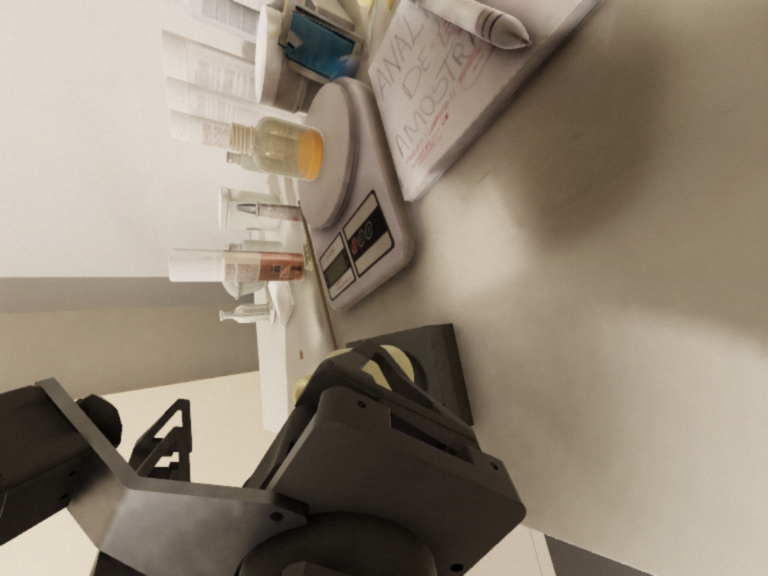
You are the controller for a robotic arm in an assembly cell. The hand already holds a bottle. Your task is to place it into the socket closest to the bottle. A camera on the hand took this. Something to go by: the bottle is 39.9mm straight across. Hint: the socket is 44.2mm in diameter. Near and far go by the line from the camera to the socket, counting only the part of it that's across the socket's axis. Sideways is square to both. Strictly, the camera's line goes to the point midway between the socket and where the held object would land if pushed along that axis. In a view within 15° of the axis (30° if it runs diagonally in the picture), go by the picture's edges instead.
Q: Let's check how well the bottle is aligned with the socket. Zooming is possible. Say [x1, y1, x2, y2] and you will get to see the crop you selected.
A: [330, 310, 490, 470]
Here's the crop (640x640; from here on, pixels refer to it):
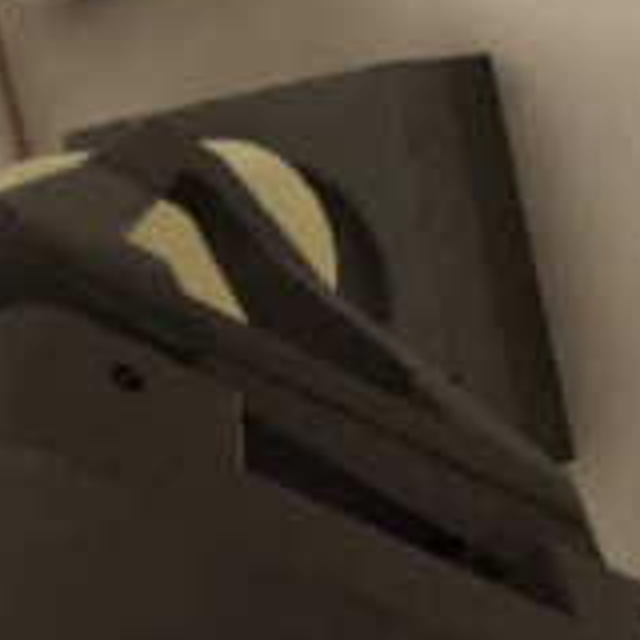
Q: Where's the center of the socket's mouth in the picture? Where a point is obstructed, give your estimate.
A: (273, 290)
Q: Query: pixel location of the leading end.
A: (237, 259)
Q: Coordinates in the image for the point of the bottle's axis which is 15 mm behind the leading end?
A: (185, 272)
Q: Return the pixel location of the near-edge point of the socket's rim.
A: (382, 258)
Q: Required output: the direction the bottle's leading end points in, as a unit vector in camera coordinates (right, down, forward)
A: [0.57, 0.10, 0.82]
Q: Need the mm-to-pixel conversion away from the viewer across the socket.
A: 4.8
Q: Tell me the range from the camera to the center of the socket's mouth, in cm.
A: 21.5 cm
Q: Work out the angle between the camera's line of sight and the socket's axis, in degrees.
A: 34 deg
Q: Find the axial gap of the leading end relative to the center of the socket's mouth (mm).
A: 5.2 mm
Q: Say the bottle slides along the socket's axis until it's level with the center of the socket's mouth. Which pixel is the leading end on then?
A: (254, 254)
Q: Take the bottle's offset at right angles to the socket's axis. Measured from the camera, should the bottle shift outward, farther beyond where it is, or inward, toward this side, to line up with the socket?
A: Inward
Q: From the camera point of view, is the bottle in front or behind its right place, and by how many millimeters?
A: Behind, 1.6 mm
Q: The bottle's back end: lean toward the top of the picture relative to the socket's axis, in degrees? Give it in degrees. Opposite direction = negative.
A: 1
